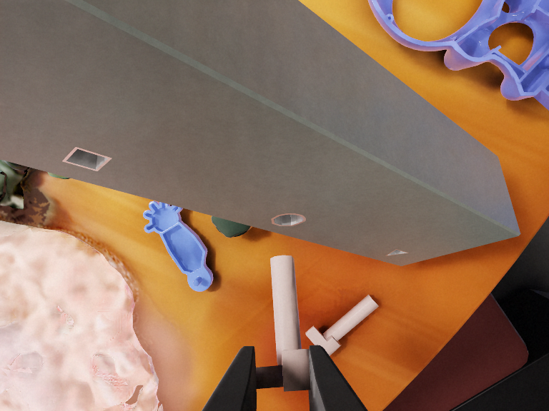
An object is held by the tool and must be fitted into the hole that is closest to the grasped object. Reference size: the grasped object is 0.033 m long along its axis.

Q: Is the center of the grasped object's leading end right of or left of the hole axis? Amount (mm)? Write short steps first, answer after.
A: Leading end at (281, 258), hole at (288, 220)
Gap along the axis ≈ 9.5 mm
Pushed straight in, it lands at (279, 225)
Its miss has a component of 8.6 px left
Scale that way ≈ 3.68 px/mm
Offset = 8.6 / 3.68 = 2.3 mm
Answer: left, 2.3 mm

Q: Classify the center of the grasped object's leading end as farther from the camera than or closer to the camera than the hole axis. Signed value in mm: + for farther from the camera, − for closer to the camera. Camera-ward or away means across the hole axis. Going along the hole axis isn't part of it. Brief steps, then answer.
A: Leading end at (281, 258), hole at (288, 220)
Gap along the axis ≈ 9.5 mm
Pushed straight in, it lands at (279, 225)
Its miss has a component of 4.6 px farther from the camera
Scale that way ≈ 1.3 px/mm
Offset = 4.6 / 1.3 = 3.5 mm
Answer: 3.5
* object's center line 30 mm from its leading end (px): (290, 379)
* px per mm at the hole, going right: 3.7
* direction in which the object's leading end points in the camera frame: [-0.06, -0.92, 0.39]
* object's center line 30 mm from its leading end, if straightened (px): (289, 379)
